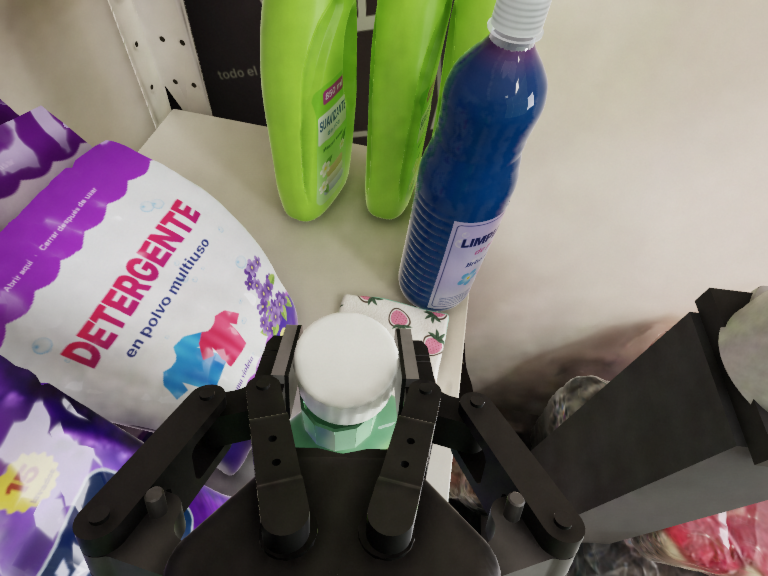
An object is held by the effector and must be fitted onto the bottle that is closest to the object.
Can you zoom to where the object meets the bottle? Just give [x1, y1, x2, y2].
[270, 300, 440, 470]
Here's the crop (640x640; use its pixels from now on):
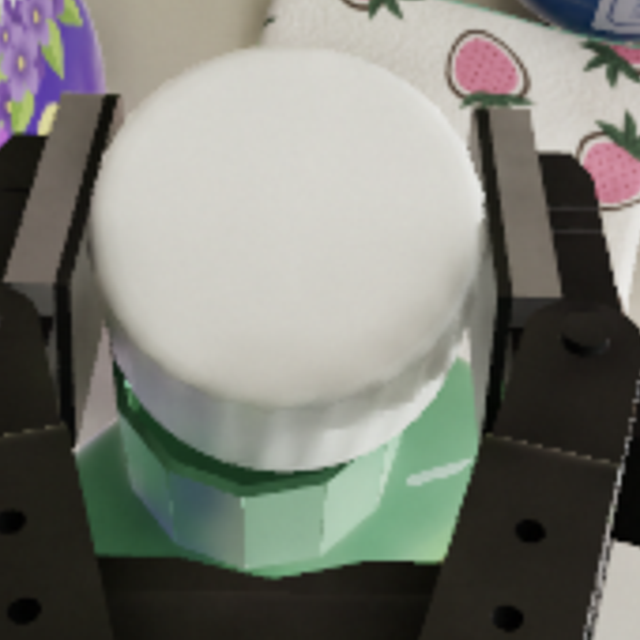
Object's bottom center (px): (287, 300)
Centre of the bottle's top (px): (261, 346)
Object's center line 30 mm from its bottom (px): (290, 225)
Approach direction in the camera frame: [-0.08, 0.58, 0.81]
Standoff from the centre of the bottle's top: 5 mm
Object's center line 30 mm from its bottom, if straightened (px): (290, 184)
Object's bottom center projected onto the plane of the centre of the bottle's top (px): (287, 317)

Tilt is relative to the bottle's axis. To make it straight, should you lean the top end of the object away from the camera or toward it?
away

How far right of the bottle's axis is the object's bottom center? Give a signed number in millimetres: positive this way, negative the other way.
+3

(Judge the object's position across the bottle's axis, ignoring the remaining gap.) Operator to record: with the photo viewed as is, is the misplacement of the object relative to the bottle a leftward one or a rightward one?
Rightward

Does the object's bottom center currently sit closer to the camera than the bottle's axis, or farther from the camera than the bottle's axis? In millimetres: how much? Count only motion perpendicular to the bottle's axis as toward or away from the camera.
Farther, 4 mm

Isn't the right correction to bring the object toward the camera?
Yes
